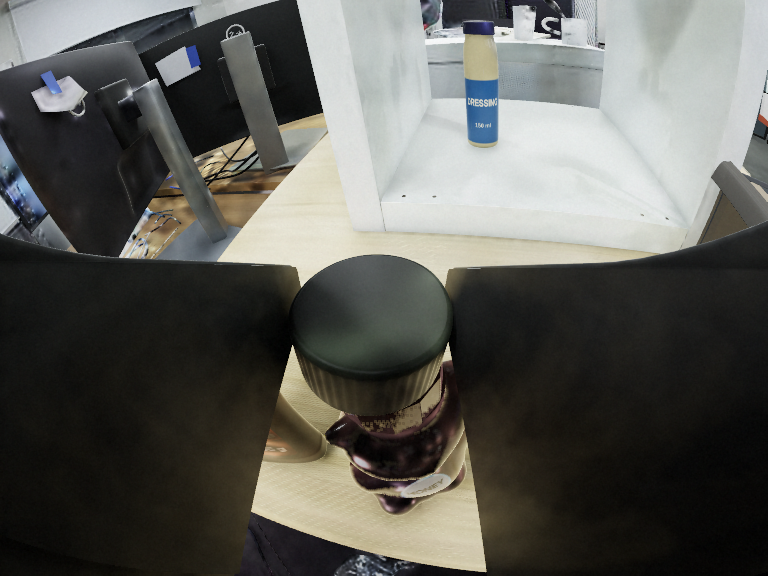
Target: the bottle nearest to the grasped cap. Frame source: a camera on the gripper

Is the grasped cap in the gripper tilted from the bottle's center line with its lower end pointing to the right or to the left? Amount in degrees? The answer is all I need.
8° left
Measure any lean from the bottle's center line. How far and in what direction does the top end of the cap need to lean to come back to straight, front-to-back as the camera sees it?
5° away from the camera
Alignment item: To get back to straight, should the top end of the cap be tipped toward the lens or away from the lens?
The top end should be tipped 5° away from the lens.
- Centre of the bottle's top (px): (382, 359)
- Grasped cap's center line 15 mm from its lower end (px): (369, 316)
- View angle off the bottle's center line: 33°
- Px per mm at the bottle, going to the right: 3.6
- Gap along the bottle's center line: 5.4 mm
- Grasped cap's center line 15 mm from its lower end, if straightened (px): (359, 315)
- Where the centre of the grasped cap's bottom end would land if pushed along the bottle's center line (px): (374, 360)
